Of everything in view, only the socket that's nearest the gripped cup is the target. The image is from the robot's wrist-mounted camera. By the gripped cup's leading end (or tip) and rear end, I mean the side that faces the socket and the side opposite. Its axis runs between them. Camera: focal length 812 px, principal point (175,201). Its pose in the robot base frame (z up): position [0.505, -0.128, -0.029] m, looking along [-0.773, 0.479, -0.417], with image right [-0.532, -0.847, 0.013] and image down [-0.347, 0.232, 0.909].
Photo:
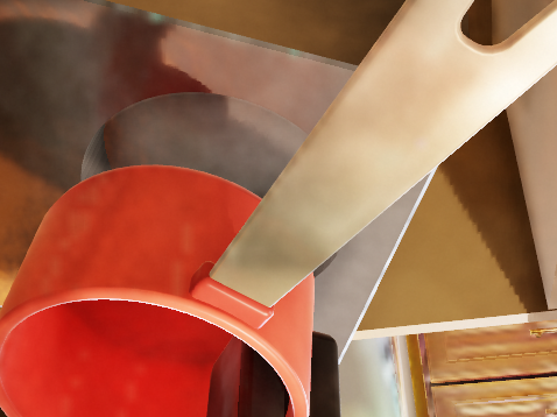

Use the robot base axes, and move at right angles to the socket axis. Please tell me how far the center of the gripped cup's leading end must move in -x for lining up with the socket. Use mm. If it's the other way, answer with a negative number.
+4.8
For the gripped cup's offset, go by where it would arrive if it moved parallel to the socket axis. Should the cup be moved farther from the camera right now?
Yes
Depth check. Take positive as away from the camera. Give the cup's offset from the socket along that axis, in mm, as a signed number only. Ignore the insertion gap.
-4.3
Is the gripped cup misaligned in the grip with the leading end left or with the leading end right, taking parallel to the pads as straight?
Right
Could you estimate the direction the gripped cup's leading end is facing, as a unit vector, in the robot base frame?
[-0.43, 0.05, -0.90]
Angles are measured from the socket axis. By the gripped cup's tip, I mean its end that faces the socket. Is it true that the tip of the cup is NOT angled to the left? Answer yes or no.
no
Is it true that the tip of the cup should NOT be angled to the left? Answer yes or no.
yes
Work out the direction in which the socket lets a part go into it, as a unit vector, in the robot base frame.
[-0.46, 0.00, -0.89]
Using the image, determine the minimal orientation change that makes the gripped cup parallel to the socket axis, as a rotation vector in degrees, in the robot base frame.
[-3, 2, 1]
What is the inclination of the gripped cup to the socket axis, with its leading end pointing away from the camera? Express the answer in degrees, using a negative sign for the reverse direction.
+1
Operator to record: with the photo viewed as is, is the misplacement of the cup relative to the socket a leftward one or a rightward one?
Leftward
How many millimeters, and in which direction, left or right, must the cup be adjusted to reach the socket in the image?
3.2 mm, right
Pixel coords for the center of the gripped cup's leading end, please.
(175,264)
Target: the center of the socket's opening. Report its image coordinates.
(210,206)
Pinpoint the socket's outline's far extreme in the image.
(183,291)
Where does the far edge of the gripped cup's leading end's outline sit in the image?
(151,342)
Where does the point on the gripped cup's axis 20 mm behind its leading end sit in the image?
(154,348)
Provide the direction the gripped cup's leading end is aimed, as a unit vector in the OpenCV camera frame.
[0.17, -0.66, 0.73]
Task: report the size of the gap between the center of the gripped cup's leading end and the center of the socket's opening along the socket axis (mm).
22.6
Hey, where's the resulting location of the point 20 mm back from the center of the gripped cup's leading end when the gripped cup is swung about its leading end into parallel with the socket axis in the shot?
(148,347)
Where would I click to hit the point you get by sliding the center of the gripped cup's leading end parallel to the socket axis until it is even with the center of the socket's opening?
(200,187)
